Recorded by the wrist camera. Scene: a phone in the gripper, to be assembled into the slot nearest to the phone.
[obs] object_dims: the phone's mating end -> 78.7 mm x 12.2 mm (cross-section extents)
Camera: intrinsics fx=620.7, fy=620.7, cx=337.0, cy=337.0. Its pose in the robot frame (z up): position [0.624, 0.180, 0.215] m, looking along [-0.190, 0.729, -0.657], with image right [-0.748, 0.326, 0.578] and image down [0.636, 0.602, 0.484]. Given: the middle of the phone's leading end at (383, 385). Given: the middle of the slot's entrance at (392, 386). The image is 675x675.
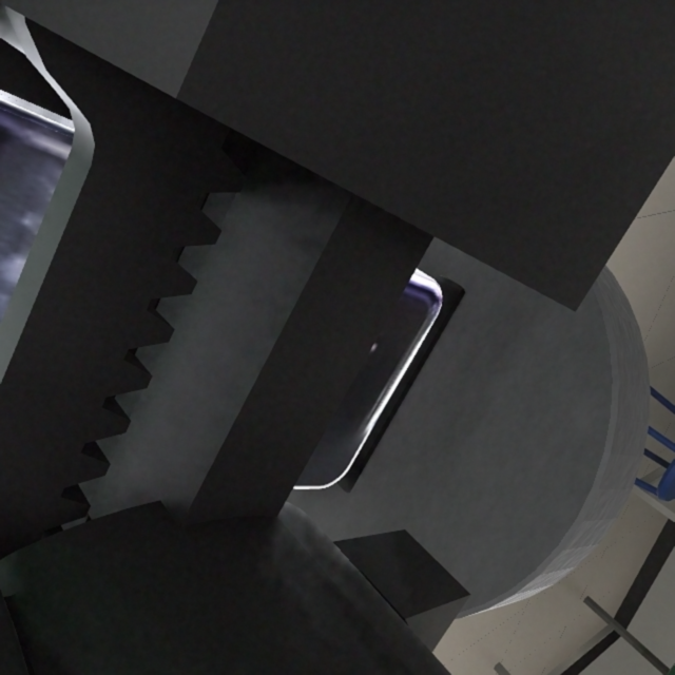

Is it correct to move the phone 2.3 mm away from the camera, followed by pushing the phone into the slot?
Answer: No. That move goes the wrong way. Shift the phone 2.3 mm towards the camera. Then push it straight in.

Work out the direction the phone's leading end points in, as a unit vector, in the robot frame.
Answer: [-0.53, 0.85, 0.01]

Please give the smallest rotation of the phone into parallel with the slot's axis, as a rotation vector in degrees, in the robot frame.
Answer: [0, 0, 0]

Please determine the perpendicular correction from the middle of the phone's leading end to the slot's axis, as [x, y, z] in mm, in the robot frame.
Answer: [-0.9, -0.6, 2.1]

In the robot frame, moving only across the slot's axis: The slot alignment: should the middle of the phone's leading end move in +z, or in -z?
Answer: +z

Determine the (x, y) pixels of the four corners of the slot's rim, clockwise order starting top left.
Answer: (438, 272), (467, 289), (348, 495), (326, 471)

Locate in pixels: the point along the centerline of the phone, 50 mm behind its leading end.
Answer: (269, 363)

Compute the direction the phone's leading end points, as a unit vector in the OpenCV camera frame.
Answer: [0.68, 0.17, 0.71]

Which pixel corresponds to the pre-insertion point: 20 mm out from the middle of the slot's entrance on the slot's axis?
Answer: (352, 378)

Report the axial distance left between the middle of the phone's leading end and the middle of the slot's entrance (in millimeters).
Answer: 1.9 mm

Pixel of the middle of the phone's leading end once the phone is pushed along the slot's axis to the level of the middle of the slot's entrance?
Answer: (386, 385)
